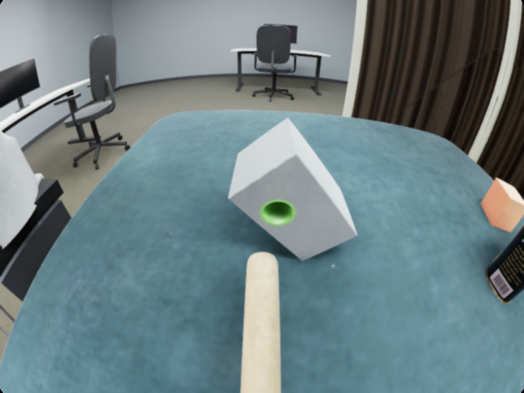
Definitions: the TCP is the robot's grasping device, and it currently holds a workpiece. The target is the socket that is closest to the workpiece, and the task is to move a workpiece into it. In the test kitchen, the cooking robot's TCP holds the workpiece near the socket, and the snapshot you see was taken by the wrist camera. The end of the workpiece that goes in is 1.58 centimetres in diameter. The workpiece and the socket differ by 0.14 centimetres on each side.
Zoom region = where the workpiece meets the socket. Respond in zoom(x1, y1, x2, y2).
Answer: zoom(170, 150, 410, 390)
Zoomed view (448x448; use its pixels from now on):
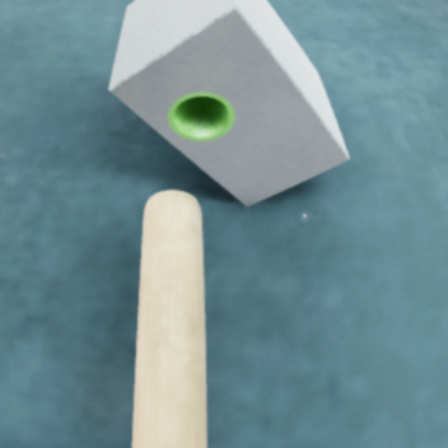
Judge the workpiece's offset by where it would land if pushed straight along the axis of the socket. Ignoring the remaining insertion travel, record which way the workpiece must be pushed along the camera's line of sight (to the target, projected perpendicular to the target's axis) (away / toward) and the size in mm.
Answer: Toward, 1.2 mm
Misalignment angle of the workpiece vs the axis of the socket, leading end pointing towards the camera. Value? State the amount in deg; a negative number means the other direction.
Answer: -1
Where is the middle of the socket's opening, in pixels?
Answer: [201, 118]
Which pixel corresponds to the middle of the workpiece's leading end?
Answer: [173, 201]
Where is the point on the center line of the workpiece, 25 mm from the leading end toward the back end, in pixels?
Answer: [171, 283]
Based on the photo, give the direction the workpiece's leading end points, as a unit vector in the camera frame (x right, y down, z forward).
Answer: [0.02, -0.62, 0.78]
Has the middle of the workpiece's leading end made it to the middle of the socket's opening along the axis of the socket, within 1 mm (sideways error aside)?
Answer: no
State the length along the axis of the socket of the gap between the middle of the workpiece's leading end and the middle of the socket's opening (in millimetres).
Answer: 31.5 mm
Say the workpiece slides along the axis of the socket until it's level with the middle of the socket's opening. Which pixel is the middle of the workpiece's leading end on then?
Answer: [174, 121]
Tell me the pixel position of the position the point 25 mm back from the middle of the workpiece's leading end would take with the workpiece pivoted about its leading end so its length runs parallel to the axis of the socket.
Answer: [170, 284]
